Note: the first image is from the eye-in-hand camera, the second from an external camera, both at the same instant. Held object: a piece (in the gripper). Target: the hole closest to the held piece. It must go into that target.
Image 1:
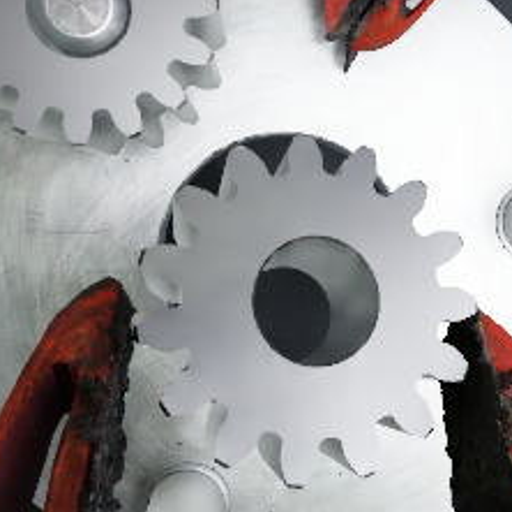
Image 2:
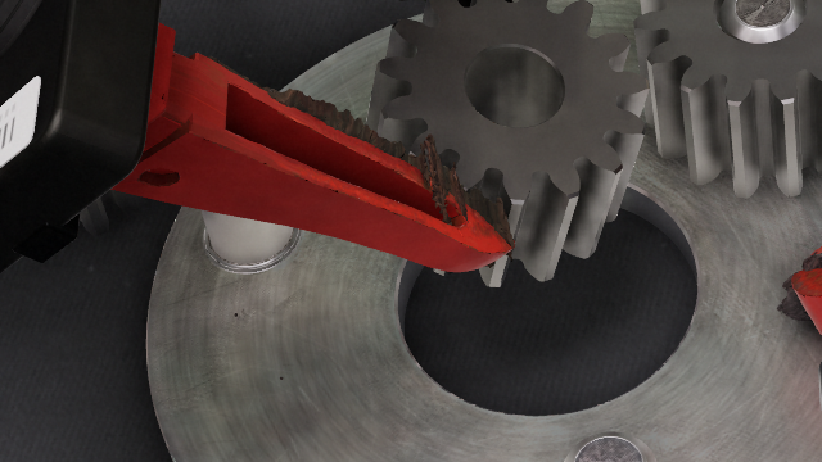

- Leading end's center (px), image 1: (284, 314)
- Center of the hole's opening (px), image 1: (286, 258)
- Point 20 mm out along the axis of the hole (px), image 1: (292, 270)
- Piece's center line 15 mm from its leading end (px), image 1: (301, 306)
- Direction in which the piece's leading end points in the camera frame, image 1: [-0.26, 0.22, 0.94]
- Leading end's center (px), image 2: (490, 175)
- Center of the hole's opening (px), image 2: (546, 288)
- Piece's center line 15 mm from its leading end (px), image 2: (504, 123)
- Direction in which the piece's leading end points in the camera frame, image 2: [-0.12, 0.53, 0.84]
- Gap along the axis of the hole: 29 mm
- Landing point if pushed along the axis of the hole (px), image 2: (512, 284)
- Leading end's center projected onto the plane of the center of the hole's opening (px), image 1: (277, 286)
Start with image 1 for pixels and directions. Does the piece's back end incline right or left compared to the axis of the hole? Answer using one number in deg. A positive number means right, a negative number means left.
7
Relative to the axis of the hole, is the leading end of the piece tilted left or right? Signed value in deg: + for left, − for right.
7
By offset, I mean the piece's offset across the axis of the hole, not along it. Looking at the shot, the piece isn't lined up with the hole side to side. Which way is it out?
Left
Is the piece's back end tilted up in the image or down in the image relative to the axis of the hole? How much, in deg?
Up, 15 deg
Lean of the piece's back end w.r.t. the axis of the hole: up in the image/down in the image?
Up
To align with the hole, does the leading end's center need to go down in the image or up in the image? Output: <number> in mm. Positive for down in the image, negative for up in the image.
-6
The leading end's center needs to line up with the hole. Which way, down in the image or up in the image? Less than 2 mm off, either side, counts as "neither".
Up
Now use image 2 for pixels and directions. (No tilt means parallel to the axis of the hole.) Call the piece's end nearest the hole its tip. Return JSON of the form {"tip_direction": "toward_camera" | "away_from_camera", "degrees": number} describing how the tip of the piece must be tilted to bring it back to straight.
{"tip_direction": "toward_camera", "degrees": 8}
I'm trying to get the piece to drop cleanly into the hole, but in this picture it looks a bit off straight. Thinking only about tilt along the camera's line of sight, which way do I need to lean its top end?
Away from the camera
